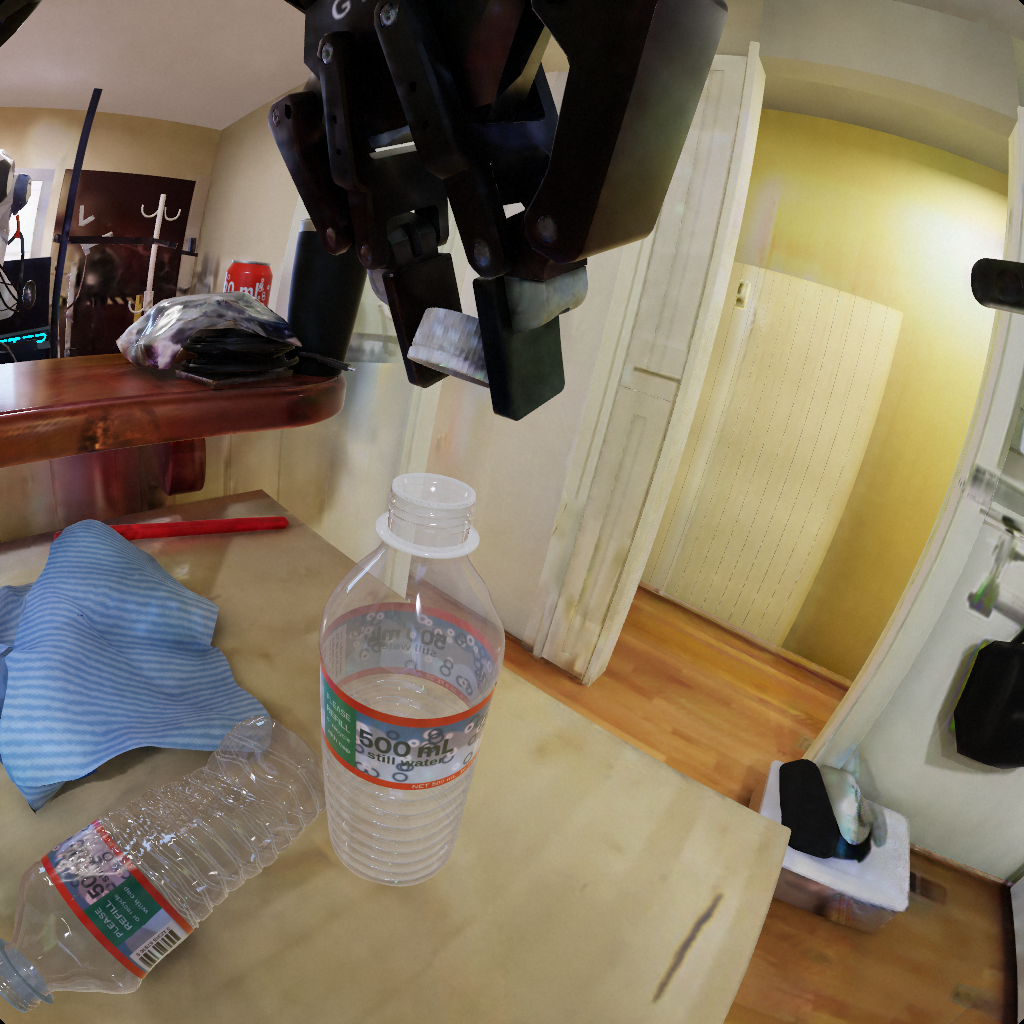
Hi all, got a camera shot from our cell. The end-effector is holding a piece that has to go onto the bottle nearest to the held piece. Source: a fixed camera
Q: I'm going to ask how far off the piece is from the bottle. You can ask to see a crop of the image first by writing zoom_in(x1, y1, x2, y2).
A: zoom_in(250, 220, 560, 530)
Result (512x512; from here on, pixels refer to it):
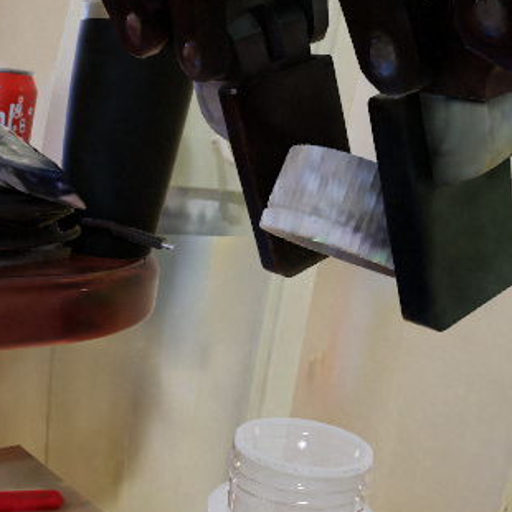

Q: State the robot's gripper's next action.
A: Tilt the piece's top 9° to the left and 10° toward the viewer, pivoting on its lower end. Shift the piece 2 mm toward the viewer. Then guide it straight on.

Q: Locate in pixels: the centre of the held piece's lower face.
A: (343, 256)

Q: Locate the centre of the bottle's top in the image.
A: (305, 441)

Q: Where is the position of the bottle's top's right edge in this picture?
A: (374, 454)

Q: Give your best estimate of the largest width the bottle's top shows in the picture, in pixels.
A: 140

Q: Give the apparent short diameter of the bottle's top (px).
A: 49

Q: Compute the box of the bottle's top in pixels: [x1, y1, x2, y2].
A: [235, 417, 374, 470]

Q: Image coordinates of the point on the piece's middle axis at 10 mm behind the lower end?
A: (364, 201)

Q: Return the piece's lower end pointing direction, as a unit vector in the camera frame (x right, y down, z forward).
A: [-0.35, 0.92, 0.16]

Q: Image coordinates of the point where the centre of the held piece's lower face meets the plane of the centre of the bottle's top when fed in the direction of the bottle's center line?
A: (308, 439)

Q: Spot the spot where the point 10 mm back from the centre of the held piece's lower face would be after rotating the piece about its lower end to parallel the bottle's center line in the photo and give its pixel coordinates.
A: (354, 198)
